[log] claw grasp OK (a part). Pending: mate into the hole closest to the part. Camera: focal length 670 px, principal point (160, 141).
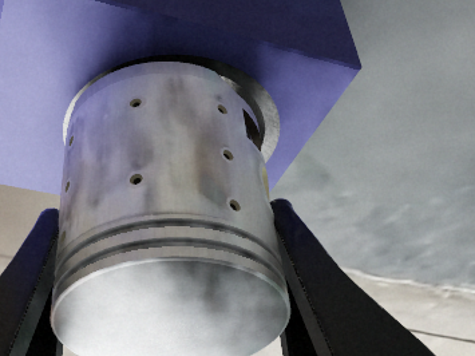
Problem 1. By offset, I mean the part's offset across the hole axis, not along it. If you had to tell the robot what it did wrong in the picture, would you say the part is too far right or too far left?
I'd say it's too far left.

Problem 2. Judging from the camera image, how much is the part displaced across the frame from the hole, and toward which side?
3 mm toward the left

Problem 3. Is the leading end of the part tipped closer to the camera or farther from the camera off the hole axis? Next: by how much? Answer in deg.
0 degrees

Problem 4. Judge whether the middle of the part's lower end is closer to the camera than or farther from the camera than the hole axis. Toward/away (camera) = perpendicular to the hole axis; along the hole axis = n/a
closer

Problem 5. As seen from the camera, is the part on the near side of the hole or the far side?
near

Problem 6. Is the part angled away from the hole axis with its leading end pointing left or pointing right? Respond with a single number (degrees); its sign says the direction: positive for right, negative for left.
-1

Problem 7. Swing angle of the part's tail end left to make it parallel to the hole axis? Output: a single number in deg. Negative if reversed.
+1

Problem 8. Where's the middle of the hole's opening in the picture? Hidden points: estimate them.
(171, 137)

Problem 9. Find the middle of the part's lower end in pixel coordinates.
(162, 134)

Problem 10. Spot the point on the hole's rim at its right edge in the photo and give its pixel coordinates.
(264, 134)

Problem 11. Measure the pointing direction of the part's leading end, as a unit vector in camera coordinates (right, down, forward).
[-0.03, -0.74, 0.68]

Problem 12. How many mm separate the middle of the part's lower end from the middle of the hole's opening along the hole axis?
4 mm

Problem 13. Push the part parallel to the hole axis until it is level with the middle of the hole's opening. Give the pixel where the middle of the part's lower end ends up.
(162, 124)

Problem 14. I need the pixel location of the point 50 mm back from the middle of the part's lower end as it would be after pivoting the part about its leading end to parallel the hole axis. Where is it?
(166, 290)

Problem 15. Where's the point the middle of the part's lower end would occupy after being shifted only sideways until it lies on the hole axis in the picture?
(171, 146)
